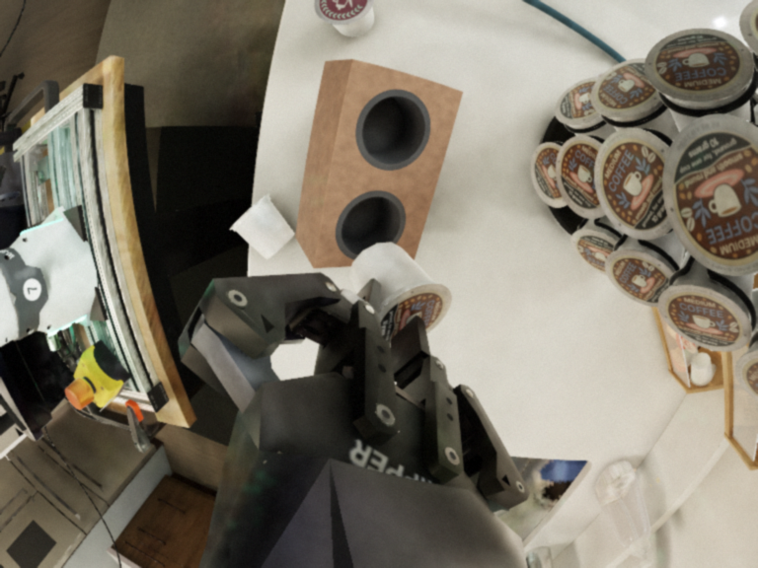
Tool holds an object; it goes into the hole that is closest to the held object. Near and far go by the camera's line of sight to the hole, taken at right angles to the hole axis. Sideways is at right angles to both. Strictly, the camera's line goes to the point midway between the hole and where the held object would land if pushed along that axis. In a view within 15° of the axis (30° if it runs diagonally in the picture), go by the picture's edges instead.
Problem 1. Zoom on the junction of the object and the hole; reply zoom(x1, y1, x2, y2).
zoom(210, 130, 440, 360)
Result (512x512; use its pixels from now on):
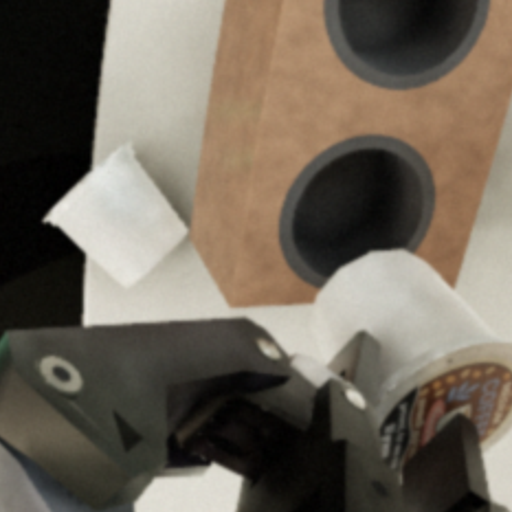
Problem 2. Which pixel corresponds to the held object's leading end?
x=371, y=301
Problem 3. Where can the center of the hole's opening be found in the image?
x=360, y=216
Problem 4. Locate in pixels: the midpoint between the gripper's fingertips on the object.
x=393, y=405
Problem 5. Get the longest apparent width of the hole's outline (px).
145 px
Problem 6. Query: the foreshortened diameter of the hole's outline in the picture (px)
115 px
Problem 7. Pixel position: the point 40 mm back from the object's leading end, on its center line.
x=439, y=403
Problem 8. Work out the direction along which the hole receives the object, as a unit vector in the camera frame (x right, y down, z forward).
[-0.45, -0.54, 0.71]
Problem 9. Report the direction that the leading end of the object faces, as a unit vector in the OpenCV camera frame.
[-0.42, -0.66, 0.62]
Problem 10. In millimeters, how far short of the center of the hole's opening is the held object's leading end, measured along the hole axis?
34.9 mm
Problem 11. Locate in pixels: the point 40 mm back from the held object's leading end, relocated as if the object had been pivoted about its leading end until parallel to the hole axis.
x=444, y=385
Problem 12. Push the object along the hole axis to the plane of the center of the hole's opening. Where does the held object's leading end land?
x=321, y=245
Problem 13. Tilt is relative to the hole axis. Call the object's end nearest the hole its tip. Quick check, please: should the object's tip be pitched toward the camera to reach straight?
No
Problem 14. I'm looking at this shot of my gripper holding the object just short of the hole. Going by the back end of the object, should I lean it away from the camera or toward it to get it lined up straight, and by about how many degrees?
Toward the camera, 6°
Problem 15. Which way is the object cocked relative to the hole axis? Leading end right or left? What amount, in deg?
right, 6 degrees
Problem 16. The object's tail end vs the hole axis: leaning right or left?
left
